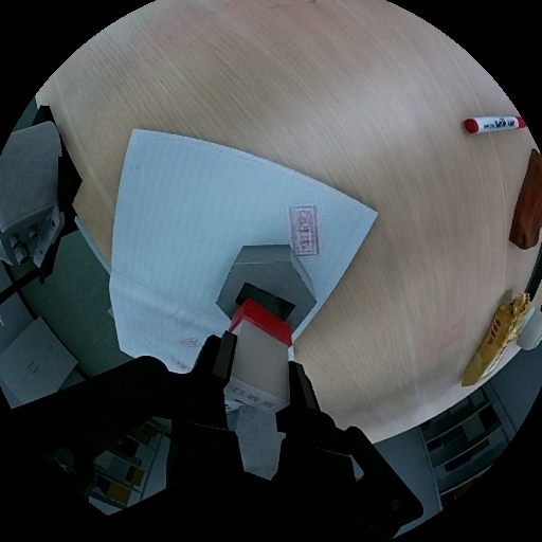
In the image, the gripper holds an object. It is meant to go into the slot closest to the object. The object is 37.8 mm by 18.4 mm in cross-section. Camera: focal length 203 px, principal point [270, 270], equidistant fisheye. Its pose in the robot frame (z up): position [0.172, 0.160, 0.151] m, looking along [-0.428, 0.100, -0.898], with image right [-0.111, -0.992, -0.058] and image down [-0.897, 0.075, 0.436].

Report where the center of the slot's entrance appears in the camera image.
[265, 304]
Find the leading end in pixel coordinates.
[262, 320]
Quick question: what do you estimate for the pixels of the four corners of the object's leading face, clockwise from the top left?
[248, 297], [291, 325], [275, 340], [233, 314]
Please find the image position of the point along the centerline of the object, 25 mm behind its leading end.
[259, 343]
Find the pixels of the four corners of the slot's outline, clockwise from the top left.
[244, 281], [296, 305], [282, 323], [234, 302]
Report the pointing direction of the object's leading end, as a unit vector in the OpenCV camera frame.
[0.03, -0.36, 0.93]
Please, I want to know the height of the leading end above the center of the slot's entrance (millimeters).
3
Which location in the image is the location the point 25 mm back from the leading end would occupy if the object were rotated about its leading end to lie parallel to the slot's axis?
[258, 346]
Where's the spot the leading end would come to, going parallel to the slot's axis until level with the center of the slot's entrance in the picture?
[262, 317]
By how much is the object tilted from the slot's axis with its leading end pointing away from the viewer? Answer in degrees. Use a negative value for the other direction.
5
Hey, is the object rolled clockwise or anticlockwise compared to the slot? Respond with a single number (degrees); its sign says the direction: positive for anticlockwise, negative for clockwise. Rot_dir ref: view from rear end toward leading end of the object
-11
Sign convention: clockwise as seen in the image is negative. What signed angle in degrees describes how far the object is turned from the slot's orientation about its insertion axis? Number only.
-11
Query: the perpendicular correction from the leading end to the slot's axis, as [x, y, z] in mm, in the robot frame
[11.9, -3.1, 0.0]
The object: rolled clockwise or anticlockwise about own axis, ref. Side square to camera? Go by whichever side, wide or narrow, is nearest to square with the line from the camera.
Clockwise
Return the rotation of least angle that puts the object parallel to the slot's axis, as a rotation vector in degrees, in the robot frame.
[-2, -5, 0]
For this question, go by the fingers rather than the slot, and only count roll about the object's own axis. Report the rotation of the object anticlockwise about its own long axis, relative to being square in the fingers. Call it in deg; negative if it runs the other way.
-7
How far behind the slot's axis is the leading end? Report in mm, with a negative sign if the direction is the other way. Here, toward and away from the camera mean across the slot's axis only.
12
